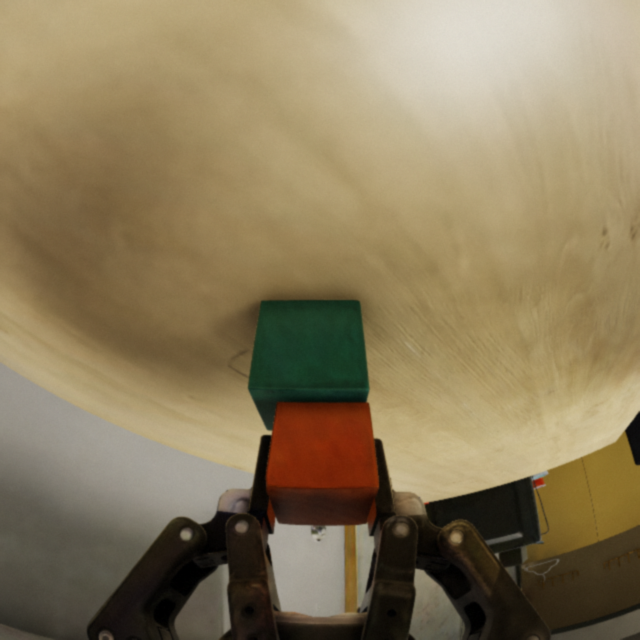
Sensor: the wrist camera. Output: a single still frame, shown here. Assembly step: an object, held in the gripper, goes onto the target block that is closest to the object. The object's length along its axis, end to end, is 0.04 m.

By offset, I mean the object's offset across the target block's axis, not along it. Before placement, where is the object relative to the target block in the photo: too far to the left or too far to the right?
It's too far to the right.
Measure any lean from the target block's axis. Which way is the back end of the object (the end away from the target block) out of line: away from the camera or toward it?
Toward it
